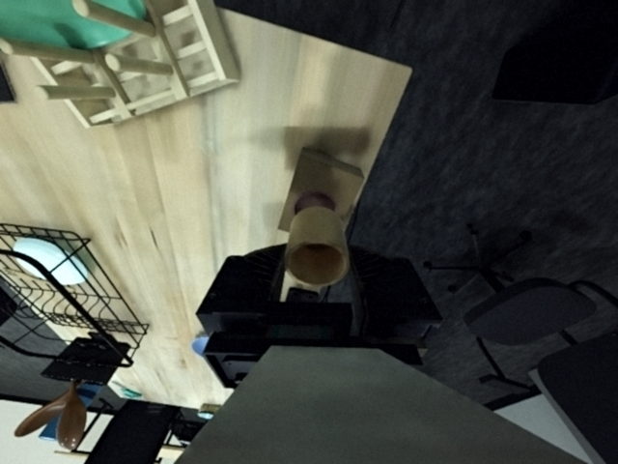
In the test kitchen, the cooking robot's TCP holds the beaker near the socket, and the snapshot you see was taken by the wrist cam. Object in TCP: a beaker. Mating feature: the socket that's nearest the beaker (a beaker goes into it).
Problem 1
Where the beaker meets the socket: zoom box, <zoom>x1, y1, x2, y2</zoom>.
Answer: <zoom>230, 140, 400, 310</zoom>
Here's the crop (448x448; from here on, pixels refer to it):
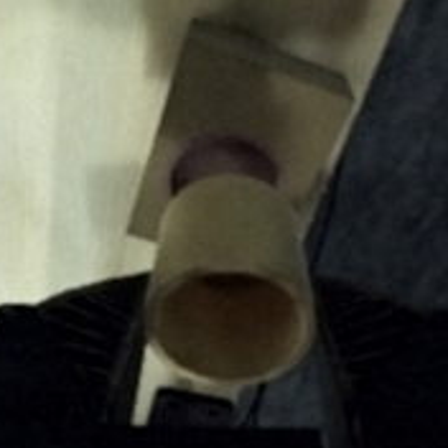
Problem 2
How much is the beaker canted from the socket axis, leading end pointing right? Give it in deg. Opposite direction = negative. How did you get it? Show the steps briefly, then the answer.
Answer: Leading end at (229, 234)
50 mm back along its center line: (228, 316)
If it were straight, that would be at (224, 316)
The difference has a component of 4.1 px right
At about 2.9 px/mm, that's 4.1 / 2.9 = 1.4 mm
Its tail end leans asin(1.4 / 50) = 2° that way, so its leading end points left
=> -2
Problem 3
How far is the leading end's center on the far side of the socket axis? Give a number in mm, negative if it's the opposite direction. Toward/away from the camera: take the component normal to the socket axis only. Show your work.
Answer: Leading end at (229, 234), socket at (224, 188)
Gap along the axis ≈ 61.7 mm
Pushed straight in, it lands at (233, 167)
Its miss has a component of 21.6 px toward the camera
Scale that way ≈ 1.69 px/mm
Offset = 21.6 / 1.69 = 12.8 mm
=> -12.8
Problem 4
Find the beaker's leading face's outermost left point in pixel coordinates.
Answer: (160, 230)
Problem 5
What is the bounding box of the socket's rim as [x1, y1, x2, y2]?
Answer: [169, 137, 280, 233]
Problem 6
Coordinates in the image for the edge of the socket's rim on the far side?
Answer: (221, 234)
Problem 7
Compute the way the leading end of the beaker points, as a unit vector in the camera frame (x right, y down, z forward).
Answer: [0.04, -0.58, 0.81]
